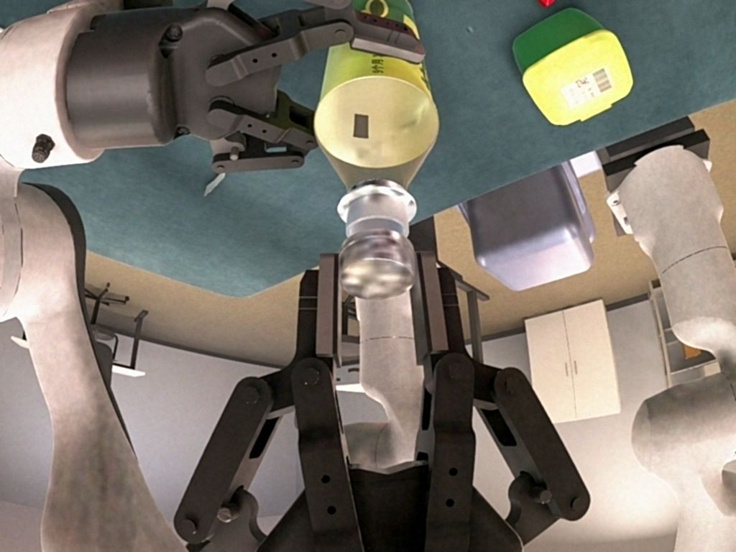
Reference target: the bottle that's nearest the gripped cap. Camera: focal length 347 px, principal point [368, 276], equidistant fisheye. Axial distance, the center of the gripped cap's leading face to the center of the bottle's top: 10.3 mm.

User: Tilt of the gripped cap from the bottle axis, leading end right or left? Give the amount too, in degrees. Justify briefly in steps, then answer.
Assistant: Leading end at [376, 254]
10 mm back along its center line: [377, 276]
If it were straight, that would be at [376, 279]
The difference has a component of 1.0 px right
At about 2.8 px/mm, that's 1.0 / 2.8 = 0.4 mm
Its rear end leans asin(0.4 / 10) = 2° that way, so its leading end points left
Answer: 2° left
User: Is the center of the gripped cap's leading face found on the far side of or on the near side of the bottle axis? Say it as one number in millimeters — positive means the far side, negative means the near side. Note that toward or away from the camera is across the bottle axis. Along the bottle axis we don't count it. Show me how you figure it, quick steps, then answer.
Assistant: Leading end at [376, 254], bottle at [377, 233]
Gap along the axis ≈ 10.3 mm
Pushed straight on, it lands at [376, 230]
Its miss has a component of 3.3 px to the near side
Scale that way ≈ 1.32 px/mm
Offset = 3.3 / 1.32 = 2.5 mm
Answer: -2.5
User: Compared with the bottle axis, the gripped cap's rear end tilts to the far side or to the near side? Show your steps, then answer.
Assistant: If it were straight, the gripped cap would be seen about 63° from end-on
It's seen about 50° from end-on
Its rear end leans 63 - 50 = 13° to the near side, so its leading end points to the far side
Answer: Near side
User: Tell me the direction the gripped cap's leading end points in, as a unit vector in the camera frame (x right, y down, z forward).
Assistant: [-0.03, -0.81, 0.59]
